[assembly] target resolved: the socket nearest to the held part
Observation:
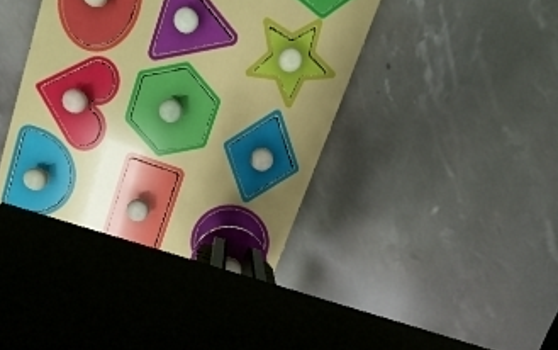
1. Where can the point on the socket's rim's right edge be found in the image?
[264, 242]
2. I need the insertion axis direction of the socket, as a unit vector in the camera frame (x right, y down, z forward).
[0.00, -0.16, 0.99]
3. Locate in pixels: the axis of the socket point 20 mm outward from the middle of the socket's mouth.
[230, 255]
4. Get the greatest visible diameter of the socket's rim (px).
69
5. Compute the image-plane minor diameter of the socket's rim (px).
66
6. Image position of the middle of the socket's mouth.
[229, 243]
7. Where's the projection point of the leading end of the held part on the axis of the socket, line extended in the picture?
[230, 259]
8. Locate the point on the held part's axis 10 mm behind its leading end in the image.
[229, 269]
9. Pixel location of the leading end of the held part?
[228, 263]
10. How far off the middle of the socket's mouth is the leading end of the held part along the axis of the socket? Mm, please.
Unclear at this size: about 6 to 30 mm. A closer look would settle it.
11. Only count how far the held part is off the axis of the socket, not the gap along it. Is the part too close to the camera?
No.
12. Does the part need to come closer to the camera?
Yes.
